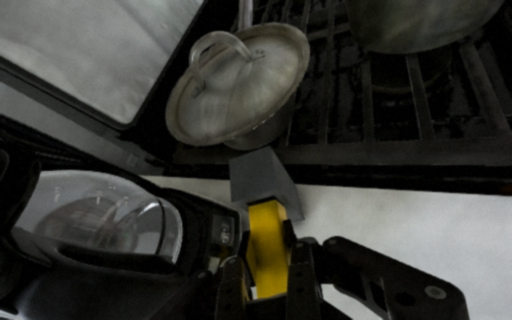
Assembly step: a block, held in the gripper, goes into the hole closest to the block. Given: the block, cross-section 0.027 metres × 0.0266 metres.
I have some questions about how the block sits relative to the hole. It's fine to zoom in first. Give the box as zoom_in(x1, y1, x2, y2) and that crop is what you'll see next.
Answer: zoom_in(160, 150, 330, 320)
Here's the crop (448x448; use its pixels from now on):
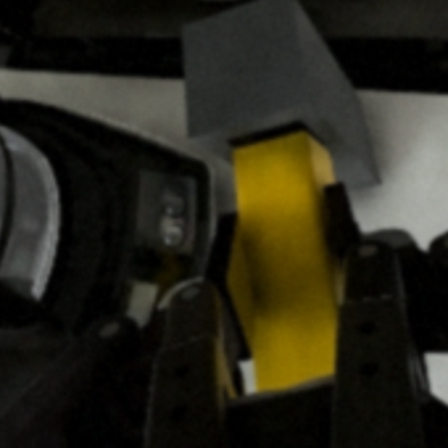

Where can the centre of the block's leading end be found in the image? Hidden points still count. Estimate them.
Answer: [282, 150]

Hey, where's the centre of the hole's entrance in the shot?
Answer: [276, 142]

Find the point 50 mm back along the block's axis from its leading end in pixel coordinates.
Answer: [307, 312]

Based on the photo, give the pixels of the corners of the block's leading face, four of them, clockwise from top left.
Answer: [231, 149], [305, 128], [329, 152], [262, 169]

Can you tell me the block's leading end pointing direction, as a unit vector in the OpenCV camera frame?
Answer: [-0.12, -0.83, 0.55]

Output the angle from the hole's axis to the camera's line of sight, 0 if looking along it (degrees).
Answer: 69 deg

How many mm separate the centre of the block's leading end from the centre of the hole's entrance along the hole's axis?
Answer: 2 mm

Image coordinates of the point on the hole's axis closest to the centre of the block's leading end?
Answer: [277, 149]

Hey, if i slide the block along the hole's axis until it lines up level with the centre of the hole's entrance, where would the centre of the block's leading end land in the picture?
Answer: [281, 144]

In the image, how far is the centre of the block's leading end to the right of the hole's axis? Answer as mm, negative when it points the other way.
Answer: 2

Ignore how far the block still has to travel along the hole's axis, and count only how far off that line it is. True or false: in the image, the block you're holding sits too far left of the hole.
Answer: False

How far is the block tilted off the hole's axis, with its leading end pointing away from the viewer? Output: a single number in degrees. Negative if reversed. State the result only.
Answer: 0

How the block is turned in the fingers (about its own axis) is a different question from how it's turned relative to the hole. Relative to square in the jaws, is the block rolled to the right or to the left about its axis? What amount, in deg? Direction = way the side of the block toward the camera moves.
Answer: left, 11 deg

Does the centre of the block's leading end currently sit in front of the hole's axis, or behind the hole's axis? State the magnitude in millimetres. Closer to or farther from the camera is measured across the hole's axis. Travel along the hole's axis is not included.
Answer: Unclear from this view: probably between 7 mm in front and 4 mm behind. A closer look or another angle would help.

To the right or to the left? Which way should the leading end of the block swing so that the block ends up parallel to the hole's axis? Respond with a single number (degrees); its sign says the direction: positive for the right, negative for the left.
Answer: 0

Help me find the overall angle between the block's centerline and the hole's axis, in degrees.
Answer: 0 deg
